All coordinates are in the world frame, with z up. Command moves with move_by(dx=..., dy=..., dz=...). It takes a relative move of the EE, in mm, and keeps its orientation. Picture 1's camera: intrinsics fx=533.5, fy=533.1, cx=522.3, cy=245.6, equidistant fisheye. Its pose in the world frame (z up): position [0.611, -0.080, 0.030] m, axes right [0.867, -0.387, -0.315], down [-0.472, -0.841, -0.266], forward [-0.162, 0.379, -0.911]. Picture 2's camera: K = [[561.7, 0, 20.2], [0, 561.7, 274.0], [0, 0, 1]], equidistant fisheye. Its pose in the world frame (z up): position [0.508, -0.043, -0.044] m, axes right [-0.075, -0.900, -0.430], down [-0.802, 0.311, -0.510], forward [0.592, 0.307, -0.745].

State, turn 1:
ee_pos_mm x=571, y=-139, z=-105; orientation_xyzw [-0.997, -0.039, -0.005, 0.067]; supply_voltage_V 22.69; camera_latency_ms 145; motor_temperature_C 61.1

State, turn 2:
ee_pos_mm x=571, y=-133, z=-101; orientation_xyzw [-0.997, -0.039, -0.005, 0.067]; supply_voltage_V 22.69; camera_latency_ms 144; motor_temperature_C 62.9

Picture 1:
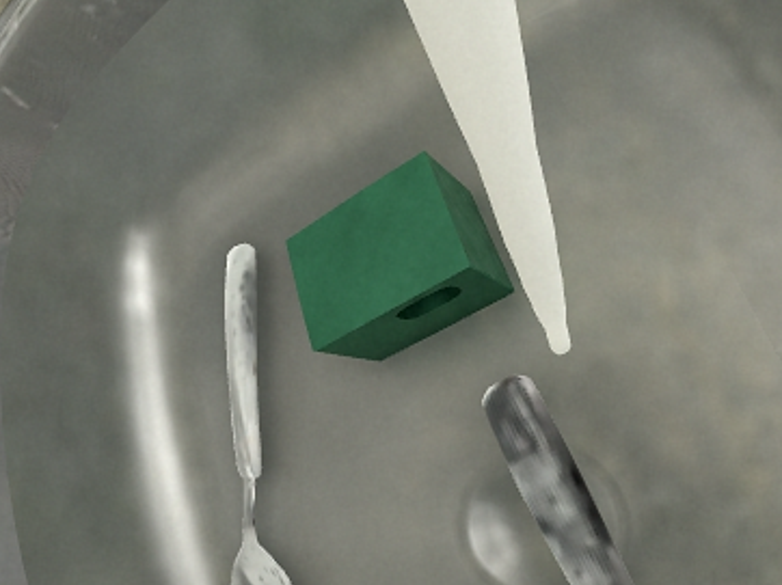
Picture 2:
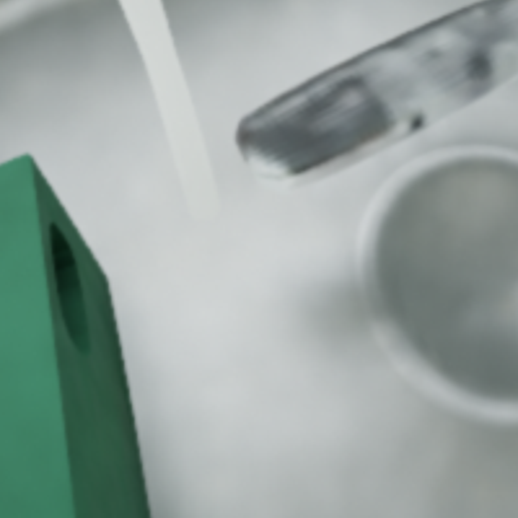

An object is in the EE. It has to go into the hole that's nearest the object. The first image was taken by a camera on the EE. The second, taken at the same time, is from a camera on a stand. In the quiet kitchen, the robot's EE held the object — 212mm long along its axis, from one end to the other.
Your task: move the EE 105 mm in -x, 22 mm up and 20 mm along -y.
move_by(dx=-105, dy=-20, dz=22)
